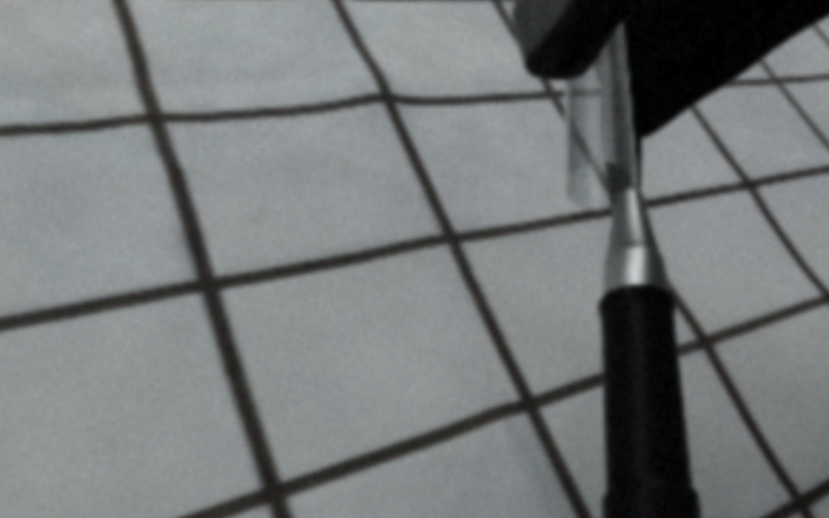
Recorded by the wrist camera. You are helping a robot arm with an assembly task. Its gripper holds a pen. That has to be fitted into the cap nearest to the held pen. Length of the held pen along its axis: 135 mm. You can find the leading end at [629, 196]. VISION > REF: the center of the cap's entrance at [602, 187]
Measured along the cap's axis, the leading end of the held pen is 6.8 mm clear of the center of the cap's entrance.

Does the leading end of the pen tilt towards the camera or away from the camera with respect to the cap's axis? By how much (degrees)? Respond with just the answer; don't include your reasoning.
Towards, 4.1°

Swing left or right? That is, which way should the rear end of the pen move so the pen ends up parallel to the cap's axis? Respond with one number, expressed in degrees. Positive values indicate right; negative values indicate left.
0.4

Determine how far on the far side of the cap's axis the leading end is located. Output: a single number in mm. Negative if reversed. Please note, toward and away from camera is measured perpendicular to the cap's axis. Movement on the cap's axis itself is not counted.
-5

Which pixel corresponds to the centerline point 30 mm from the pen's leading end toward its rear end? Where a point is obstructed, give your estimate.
[645, 430]

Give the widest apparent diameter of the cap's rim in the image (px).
67 px

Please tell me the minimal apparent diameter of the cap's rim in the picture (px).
46 px

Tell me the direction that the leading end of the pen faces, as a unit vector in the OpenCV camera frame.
[-0.04, -0.79, 0.62]

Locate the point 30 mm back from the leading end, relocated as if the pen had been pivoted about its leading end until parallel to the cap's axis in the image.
[647, 420]

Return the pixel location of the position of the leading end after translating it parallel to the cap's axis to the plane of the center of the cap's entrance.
[626, 158]
